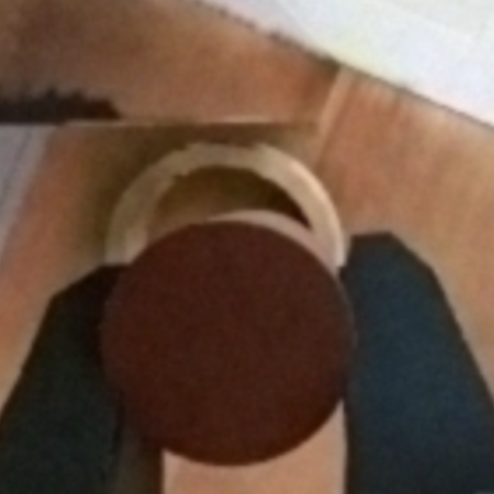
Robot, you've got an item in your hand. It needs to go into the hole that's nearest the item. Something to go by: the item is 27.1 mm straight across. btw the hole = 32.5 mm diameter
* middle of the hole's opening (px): (219, 261)
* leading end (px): (253, 294)
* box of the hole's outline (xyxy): [125, 166, 315, 353]
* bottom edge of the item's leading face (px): (252, 377)
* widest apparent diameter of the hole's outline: 193 px
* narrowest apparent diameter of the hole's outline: 185 px
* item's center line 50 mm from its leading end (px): (226, 345)
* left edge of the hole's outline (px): (125, 258)
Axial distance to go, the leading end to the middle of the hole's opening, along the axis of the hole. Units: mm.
Hard to tell from nearly end-on: probably 0 to 15 mm. A look from the side would settle it.
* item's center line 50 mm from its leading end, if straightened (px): (199, 388)
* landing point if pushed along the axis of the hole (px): (260, 282)
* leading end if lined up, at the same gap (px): (210, 272)
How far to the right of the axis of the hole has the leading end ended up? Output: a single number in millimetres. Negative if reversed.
6.9
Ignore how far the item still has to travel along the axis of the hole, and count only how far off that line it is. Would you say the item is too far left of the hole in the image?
No
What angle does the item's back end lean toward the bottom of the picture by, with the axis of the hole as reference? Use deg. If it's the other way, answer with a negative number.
-6
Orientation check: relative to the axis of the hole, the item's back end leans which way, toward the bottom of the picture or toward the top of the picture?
up
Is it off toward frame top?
No
